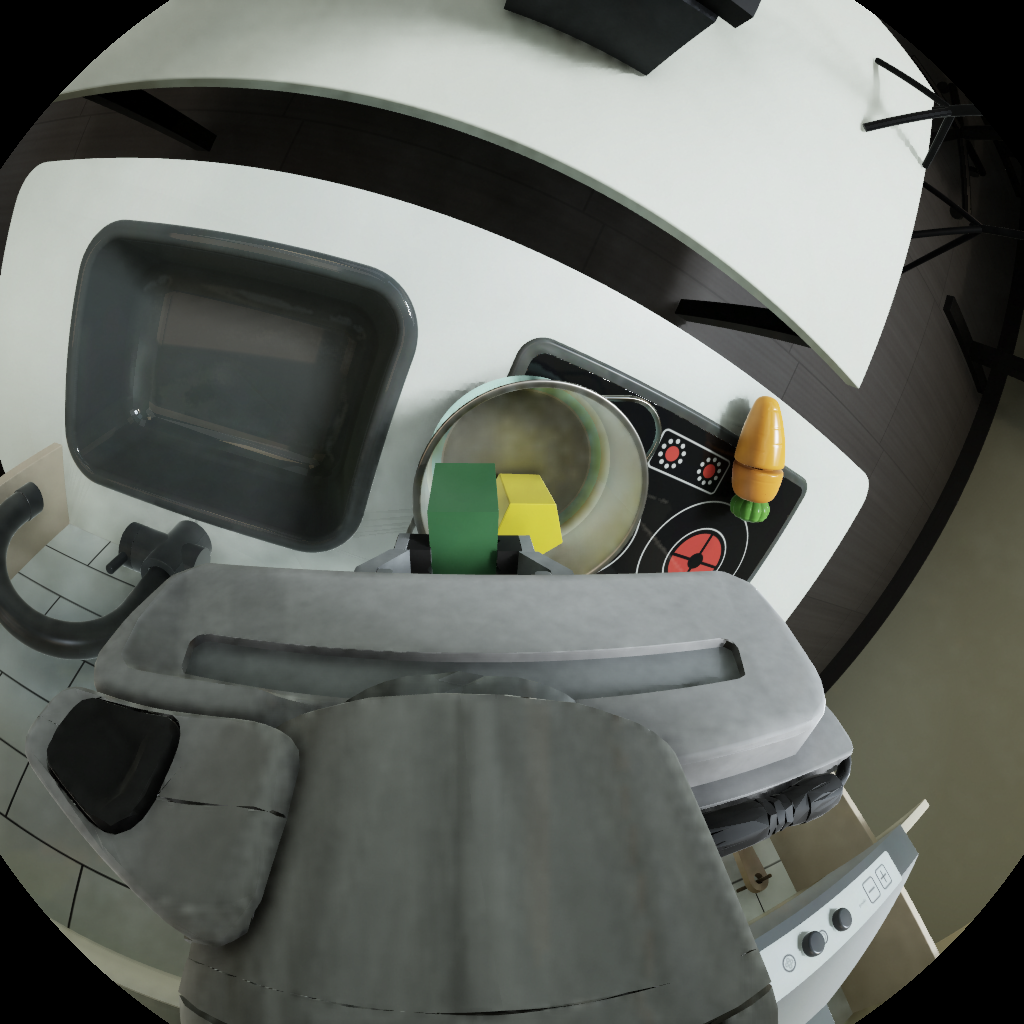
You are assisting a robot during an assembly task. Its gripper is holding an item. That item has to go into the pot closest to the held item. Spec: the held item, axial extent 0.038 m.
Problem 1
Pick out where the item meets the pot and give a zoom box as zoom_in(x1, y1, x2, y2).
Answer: zoom_in(230, 150, 780, 700)
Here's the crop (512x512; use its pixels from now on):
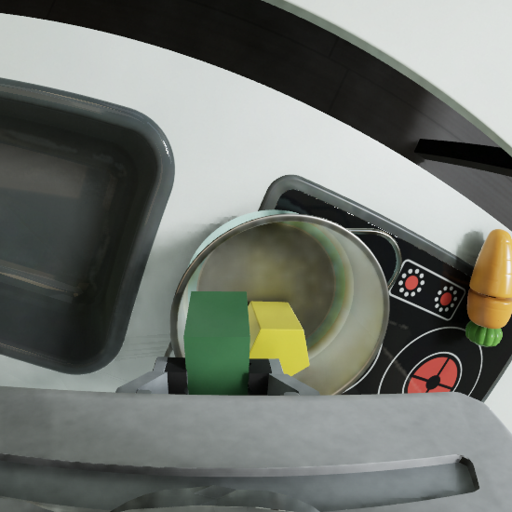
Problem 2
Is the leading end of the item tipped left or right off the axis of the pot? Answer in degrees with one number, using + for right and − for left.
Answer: +7
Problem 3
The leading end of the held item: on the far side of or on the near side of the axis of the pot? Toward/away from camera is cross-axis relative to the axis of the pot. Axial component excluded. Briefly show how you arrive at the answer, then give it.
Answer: Leading end at (218, 324), pot at (285, 328)
Gap along the axis ≈ 4.9 mm
Pushed straight in, it lands at (218, 320)
Its miss has a component of 28.7 px to the near side
Scale that way ≈ 1.72 px/mm
Offset = 28.7 / 1.72 = 16.7 mm
Final answer: near side
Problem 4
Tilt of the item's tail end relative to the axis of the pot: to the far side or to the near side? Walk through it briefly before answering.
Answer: Leading end at (218, 324)
30 mm back along its center line: (217, 362)
If it were straight, that would be at (223, 355)
The difference has a component of 4.9 px to the far side
At about 2.0 px/mm, that's 4.9 / 2.0 = 2.4 mm
Its tail end leans asin(2.4 / 30) = 5° that way, so its leading end points to the near side
Final answer: far side
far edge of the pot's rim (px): (307, 407)
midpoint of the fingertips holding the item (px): (218, 370)
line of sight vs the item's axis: 33 degrees
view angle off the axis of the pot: 30 degrees
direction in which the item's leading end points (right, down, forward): [-0.07, -0.57, 0.82]
